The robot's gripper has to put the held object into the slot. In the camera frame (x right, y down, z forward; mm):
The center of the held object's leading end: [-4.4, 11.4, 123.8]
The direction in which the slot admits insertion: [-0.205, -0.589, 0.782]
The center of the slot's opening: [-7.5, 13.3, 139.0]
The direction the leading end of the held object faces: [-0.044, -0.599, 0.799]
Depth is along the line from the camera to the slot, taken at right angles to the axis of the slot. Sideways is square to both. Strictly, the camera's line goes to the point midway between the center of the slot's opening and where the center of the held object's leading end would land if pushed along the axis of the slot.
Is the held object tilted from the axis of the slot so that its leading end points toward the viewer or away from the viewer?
Away
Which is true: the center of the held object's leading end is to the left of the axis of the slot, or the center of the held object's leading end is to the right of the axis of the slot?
Right
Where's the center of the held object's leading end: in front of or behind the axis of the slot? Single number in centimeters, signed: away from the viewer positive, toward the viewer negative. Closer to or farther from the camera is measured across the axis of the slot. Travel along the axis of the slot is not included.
-1.04
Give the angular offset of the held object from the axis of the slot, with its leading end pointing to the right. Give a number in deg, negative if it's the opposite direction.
9
